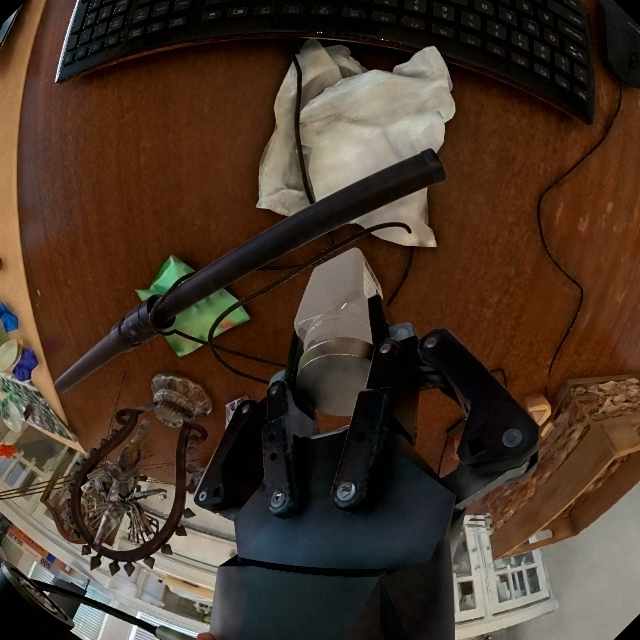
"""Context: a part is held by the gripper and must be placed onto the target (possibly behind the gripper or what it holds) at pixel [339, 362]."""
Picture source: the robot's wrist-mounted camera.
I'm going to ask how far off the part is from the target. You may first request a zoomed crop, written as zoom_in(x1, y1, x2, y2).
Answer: zoom_in(230, 300, 380, 450)
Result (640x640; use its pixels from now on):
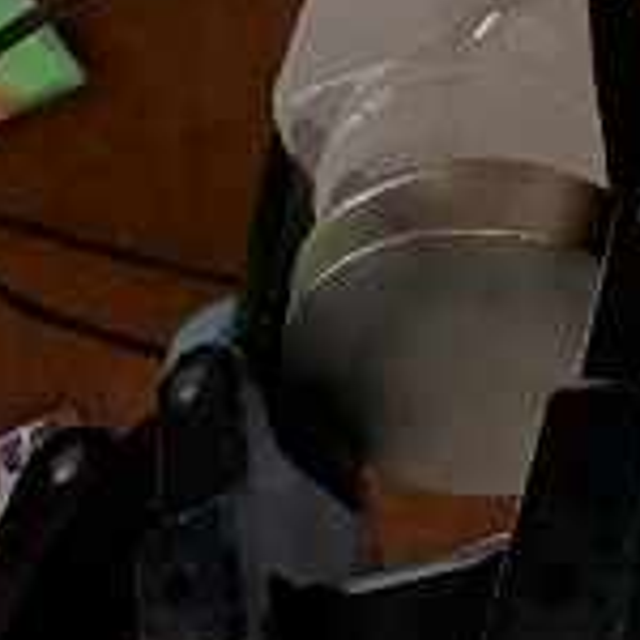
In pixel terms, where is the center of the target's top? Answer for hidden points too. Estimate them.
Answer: [468, 267]
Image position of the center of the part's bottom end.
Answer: [488, 309]
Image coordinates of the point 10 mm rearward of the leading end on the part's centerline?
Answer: [482, 375]
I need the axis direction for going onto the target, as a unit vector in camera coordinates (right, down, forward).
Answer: [0.09, -0.50, 0.86]
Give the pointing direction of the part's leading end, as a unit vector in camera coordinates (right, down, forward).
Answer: [0.11, -0.59, 0.80]
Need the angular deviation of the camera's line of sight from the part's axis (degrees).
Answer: 46°
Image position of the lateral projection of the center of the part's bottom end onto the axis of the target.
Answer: [466, 289]
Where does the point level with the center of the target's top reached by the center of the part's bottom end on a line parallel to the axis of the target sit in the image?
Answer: [489, 288]
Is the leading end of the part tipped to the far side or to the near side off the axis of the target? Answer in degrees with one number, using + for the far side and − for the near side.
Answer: -6
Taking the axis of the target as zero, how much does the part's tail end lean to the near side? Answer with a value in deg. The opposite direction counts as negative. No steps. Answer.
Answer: -6
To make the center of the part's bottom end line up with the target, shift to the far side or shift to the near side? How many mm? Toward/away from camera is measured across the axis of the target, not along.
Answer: near side, 3 mm
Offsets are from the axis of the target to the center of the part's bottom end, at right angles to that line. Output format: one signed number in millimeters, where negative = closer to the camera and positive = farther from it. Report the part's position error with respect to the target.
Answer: 3
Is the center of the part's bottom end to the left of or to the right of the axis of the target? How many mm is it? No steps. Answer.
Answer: right, 3 mm
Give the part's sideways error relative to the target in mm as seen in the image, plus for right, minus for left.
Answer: +3 mm
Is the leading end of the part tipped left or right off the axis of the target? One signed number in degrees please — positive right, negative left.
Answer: +1
